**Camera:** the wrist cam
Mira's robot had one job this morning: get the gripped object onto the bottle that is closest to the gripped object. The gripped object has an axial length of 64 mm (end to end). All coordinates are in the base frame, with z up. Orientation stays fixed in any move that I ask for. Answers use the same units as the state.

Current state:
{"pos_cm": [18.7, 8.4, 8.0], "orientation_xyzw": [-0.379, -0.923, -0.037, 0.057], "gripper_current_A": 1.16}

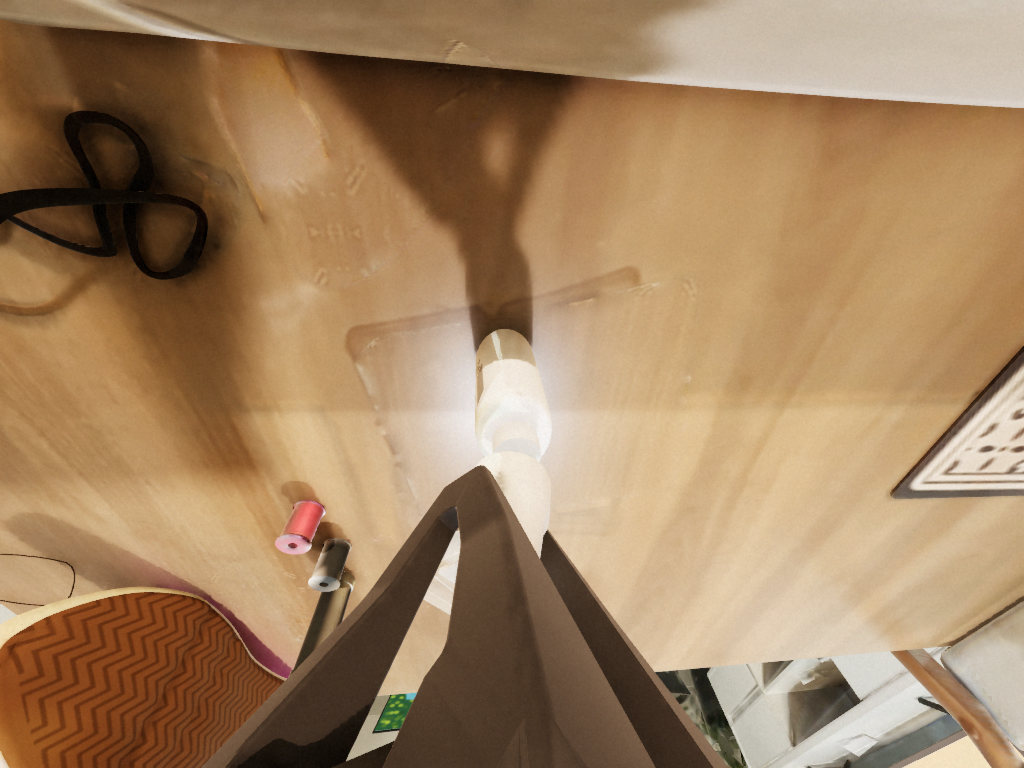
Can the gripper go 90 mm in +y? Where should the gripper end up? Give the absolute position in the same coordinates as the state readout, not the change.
[18.7, 17.4, 8.0]

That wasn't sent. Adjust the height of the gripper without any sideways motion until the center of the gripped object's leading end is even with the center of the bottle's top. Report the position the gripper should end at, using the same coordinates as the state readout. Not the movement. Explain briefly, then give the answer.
Now at [18.7, 8.4, 8.0]
Move by [0.0, 0.0, -0.9]
x: 18.7 + 0.0 = 18.7
y: 8.4 + 0.0 = 8.4
z: 8.0 - 0.9 = 7.1
Answer: [18.7, 8.4, 7.1]
